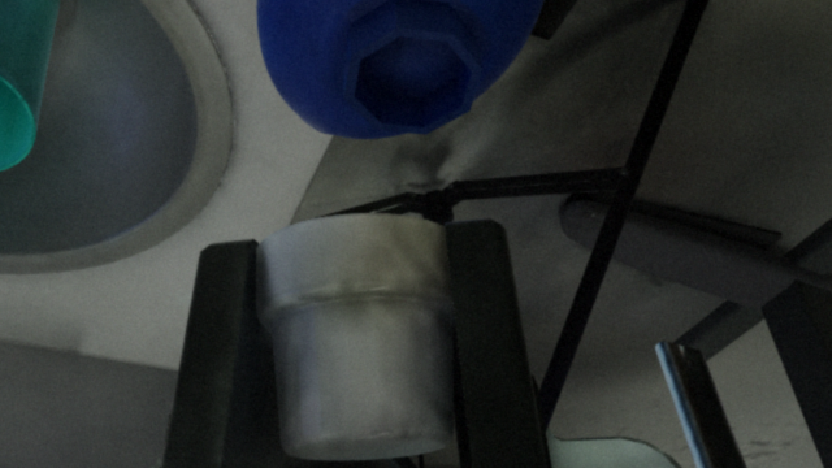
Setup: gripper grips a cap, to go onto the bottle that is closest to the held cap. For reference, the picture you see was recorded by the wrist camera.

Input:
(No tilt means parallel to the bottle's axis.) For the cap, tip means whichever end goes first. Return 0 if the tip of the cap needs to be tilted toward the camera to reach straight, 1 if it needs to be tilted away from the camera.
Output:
1
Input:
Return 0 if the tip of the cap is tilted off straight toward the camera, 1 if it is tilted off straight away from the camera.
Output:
0
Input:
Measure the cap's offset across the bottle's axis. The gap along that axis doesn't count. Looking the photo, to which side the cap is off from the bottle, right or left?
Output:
Left
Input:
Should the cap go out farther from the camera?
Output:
No
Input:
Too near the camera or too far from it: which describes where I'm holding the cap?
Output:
Too far from it.
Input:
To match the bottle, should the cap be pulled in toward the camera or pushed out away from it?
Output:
Pulled in
